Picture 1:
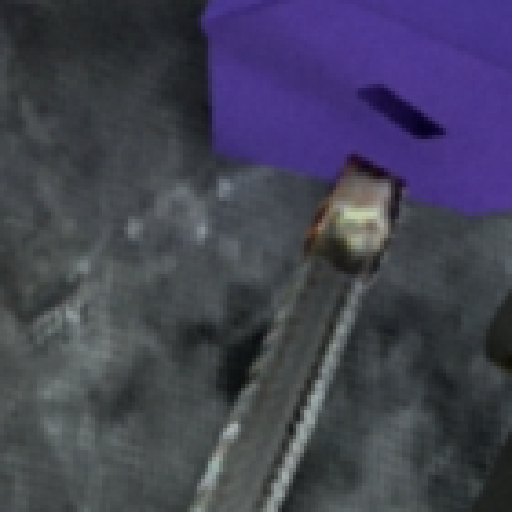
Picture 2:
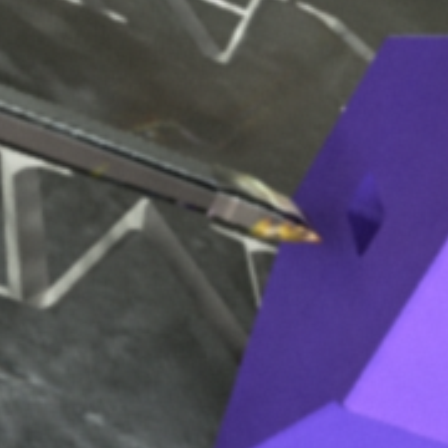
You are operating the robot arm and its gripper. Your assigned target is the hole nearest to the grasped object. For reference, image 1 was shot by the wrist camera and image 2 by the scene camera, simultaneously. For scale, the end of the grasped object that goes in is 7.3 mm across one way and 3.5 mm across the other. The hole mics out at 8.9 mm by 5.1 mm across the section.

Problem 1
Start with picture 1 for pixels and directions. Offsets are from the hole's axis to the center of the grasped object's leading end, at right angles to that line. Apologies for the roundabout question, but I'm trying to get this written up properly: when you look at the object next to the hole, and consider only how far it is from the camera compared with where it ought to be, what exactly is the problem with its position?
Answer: It's too far from the camera
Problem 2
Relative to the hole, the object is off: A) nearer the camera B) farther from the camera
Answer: B
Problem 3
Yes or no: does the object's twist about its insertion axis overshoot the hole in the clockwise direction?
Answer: No
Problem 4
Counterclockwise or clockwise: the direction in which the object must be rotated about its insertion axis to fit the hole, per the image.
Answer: clockwise
